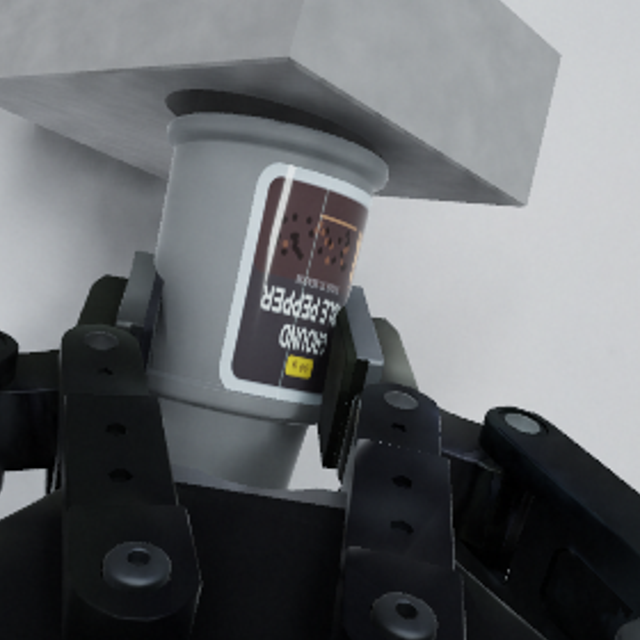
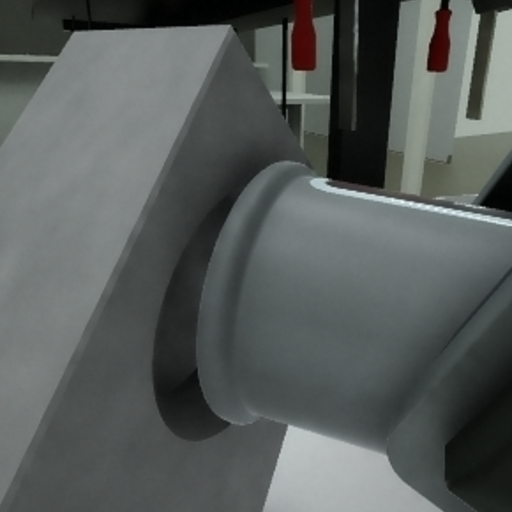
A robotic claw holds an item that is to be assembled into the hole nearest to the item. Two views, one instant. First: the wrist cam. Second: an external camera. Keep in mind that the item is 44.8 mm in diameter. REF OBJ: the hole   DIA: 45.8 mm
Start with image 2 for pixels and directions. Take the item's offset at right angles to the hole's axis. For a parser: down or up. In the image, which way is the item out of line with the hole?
up
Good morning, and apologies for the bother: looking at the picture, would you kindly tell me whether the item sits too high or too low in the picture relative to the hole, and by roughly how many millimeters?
Too high, by 4.8 mm
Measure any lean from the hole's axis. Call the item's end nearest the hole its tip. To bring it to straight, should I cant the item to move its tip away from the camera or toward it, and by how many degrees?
Tip away from the camera, 3°
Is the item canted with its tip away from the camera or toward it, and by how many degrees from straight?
Tip toward the camera, 3°
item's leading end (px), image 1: (279, 145)
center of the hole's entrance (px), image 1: (272, 132)
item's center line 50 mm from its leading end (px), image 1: (223, 395)
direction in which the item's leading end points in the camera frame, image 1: [0.22, -0.96, 0.15]
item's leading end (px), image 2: (266, 284)
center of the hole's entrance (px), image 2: (245, 306)
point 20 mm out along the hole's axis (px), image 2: (349, 338)
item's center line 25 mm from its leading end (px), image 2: (408, 321)
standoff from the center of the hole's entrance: 3.3 mm
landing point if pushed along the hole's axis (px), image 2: (251, 280)
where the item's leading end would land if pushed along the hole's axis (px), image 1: (283, 130)
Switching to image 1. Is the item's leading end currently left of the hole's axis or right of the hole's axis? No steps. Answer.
right
